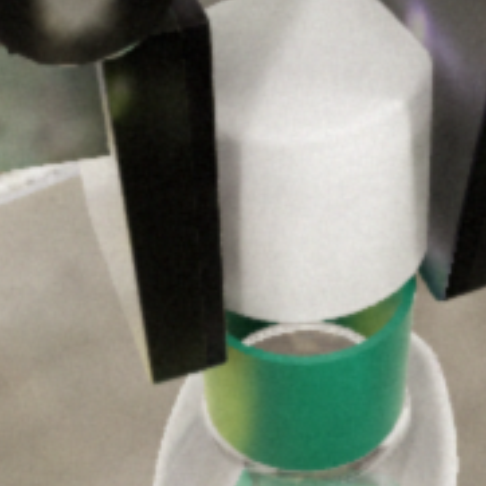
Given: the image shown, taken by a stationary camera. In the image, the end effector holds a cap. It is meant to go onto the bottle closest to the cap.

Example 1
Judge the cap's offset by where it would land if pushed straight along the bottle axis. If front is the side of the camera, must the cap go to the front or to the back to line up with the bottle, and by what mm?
To the front, 4 mm.
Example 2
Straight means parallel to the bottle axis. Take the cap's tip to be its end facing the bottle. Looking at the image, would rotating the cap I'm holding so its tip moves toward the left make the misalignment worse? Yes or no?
No
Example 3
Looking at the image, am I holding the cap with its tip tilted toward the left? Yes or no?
No
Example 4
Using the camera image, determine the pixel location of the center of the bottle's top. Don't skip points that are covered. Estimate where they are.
(302, 277)
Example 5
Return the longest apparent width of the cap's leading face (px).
251 px
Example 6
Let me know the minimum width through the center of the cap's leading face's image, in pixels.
162 px
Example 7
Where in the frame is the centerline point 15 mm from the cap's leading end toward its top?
(291, 94)
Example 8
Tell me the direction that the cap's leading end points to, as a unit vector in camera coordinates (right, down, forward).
[0.11, 0.67, 0.73]
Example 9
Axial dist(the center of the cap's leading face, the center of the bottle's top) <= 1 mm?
Yes
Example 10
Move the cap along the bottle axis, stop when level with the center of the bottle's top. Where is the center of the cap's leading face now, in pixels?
(302, 243)
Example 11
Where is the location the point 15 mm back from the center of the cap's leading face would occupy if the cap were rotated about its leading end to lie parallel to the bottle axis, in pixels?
(299, 101)
